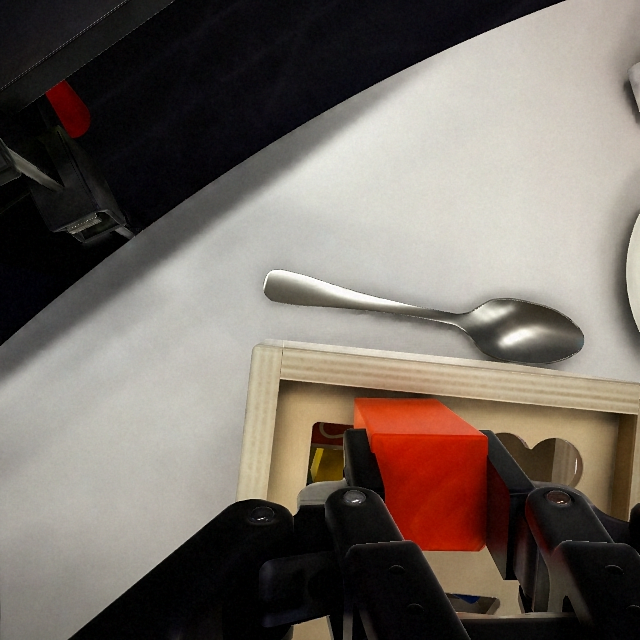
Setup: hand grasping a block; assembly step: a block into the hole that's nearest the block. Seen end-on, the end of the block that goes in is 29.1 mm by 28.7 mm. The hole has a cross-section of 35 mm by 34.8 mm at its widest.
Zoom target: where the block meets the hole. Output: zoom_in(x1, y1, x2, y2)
zoom_in(260, 310, 560, 610)
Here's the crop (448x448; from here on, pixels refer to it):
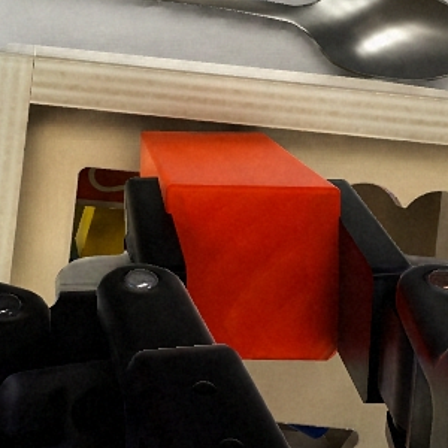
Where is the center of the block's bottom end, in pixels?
[201, 193]
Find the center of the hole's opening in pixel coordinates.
[145, 249]
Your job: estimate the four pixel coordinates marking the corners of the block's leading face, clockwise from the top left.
[140, 130], [264, 130], [263, 255], [139, 255]
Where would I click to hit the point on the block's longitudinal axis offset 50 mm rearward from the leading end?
[241, 255]
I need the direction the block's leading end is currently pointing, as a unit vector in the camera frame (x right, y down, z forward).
[-0.01, -0.02, 1.00]
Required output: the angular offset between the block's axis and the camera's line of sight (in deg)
15°
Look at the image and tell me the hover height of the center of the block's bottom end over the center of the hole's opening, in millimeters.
1.3 mm
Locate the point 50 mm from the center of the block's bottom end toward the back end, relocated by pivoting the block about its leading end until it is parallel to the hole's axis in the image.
[256, 244]
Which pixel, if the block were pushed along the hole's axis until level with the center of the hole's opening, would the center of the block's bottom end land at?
[200, 192]
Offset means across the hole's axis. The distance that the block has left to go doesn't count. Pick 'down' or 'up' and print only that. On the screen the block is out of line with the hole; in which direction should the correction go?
down
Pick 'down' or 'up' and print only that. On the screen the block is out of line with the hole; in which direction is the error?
up
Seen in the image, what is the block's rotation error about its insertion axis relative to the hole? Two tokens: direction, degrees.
anticlockwise 6
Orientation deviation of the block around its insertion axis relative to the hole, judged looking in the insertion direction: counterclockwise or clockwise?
counterclockwise
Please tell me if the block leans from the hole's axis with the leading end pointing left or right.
right
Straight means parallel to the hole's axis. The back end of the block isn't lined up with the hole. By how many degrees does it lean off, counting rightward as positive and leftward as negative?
-3°
